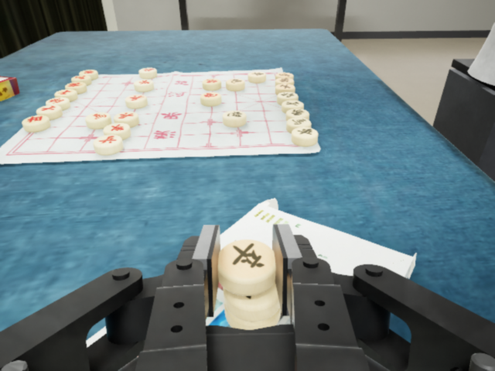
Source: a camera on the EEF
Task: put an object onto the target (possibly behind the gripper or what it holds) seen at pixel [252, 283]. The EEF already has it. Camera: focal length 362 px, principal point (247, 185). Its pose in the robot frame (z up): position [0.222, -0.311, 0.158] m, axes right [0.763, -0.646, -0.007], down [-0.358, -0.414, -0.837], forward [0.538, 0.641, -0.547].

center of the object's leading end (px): (246, 274)
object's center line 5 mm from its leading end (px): (246, 266)
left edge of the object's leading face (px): (217, 274)
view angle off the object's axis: 44.1°
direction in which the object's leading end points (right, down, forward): [0.00, 0.85, 0.53]
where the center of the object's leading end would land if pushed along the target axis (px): (246, 278)

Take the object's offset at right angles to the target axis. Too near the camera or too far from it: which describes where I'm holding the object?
Too far from it.

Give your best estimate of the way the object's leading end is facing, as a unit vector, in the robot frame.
[-0.02, -0.01, -1.00]

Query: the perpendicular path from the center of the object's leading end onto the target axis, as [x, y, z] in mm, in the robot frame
[0.1, -3.9, 0.0]

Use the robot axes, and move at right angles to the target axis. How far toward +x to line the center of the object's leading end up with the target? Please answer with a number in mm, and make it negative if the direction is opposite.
0

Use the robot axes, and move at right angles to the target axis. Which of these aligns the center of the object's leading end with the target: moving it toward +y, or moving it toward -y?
-y

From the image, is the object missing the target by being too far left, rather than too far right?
Yes

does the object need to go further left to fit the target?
no

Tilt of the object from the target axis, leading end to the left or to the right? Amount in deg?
left, 0.3°

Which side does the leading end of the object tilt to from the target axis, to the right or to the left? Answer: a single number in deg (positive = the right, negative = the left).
-0.3
